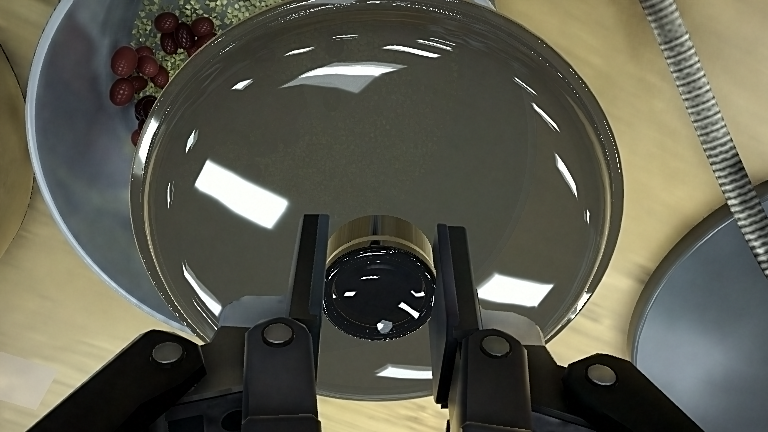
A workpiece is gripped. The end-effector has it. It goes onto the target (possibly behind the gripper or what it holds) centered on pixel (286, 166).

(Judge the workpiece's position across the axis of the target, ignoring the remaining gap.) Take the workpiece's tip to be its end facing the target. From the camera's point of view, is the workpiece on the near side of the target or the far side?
The far side.
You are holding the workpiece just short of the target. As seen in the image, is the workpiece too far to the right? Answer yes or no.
Yes
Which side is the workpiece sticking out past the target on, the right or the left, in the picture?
right
